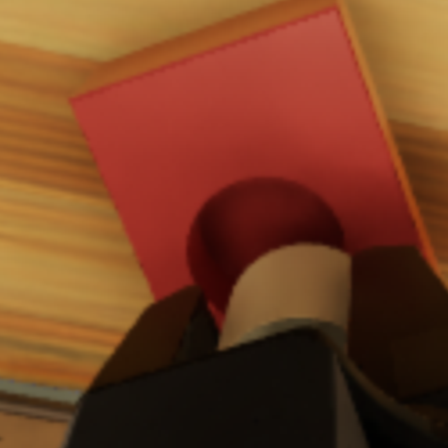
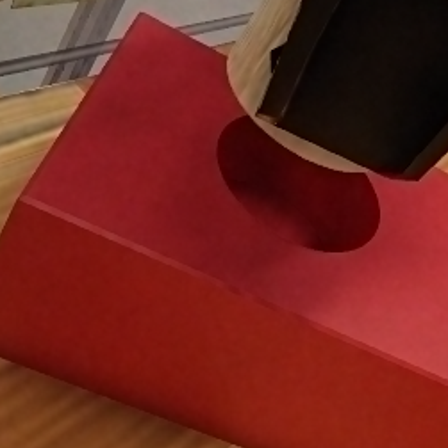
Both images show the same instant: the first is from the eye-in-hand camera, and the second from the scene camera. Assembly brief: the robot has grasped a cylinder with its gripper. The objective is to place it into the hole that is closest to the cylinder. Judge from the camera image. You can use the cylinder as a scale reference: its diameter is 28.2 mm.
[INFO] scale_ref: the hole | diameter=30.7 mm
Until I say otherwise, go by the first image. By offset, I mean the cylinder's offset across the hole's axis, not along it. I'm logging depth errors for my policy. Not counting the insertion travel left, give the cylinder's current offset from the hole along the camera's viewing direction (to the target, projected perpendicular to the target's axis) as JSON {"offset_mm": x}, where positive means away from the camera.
{"offset_mm": 4}

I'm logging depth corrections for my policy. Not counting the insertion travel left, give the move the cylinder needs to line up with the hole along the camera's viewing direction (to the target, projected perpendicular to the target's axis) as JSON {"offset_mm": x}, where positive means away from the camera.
{"offset_mm": -4}

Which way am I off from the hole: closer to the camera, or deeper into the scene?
Deeper into the scene.

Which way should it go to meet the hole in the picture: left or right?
Left
